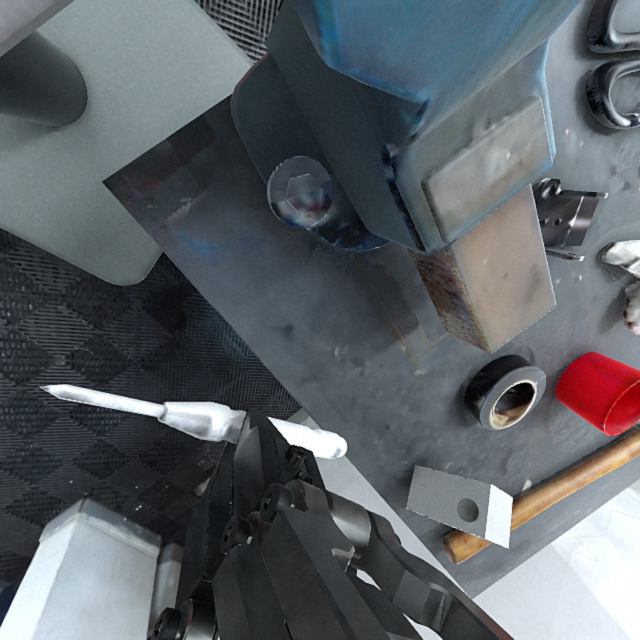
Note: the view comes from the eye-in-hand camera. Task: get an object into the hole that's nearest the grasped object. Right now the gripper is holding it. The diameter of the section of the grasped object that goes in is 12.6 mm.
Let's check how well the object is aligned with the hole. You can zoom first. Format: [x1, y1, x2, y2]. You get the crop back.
[220, 300, 500, 580]
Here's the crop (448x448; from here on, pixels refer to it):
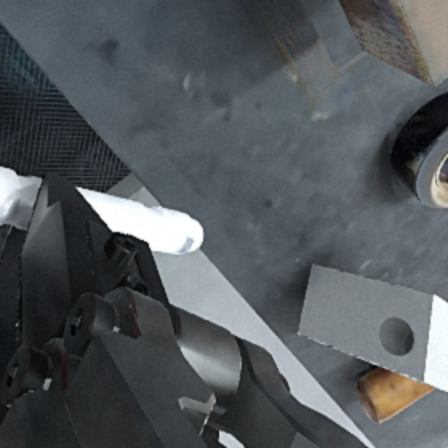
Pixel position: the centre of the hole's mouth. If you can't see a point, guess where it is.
[396, 336]
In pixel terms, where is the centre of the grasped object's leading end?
[193, 235]
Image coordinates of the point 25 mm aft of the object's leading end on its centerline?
[143, 225]
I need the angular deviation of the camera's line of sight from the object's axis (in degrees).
36
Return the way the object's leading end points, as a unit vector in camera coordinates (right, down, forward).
[0.62, 0.38, 0.68]
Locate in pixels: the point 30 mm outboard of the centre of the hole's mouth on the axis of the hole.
[362, 319]
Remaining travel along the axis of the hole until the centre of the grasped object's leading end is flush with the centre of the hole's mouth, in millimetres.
130 mm
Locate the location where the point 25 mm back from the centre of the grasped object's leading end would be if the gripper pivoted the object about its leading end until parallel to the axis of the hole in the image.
[137, 208]
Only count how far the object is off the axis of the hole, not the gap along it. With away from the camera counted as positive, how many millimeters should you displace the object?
-5 mm
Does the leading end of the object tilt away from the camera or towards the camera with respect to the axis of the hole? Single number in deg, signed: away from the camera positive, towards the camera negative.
11
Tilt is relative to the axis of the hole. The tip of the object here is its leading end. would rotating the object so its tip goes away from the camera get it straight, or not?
no
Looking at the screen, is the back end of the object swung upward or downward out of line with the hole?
downward
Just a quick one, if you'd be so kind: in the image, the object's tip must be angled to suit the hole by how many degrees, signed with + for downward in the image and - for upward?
+8°
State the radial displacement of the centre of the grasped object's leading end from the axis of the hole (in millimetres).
5
